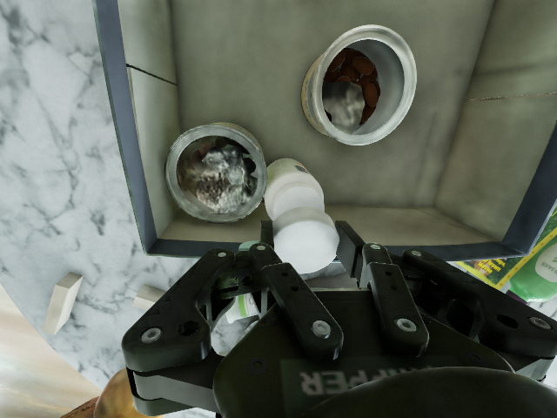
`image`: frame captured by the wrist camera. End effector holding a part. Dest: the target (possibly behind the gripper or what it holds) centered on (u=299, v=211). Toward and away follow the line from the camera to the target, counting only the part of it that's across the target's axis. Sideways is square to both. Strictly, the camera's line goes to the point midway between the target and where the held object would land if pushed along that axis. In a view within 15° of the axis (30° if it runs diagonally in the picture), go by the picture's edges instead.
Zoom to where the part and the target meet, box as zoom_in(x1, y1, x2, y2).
zoom_in(220, 150, 370, 300)
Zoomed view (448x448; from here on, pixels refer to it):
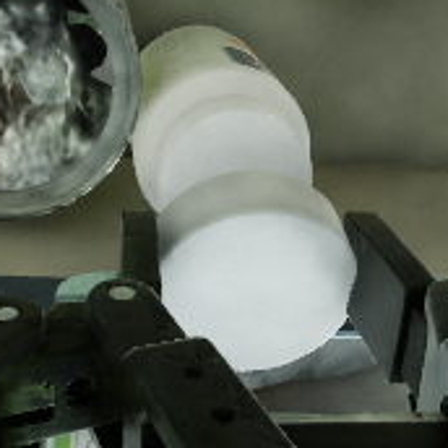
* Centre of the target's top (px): (236, 184)
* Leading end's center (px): (243, 253)
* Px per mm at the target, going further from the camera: 3.5
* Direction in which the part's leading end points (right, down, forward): [-0.06, -0.54, 0.84]
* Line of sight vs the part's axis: 40 deg
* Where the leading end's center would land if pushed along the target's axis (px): (226, 211)
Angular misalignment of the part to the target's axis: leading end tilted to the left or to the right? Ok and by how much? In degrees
6 deg right
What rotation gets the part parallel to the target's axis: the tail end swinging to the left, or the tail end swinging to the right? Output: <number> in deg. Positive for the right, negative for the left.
+6
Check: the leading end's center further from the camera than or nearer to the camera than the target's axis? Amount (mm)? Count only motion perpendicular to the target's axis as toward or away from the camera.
6.1 mm further
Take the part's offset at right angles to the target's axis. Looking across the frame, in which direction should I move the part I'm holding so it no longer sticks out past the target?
To the right.
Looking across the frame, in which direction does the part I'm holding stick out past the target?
To the left.
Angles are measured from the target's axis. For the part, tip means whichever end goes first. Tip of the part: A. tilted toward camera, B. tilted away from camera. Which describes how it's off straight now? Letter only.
A
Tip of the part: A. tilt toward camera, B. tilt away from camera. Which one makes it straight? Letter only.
B
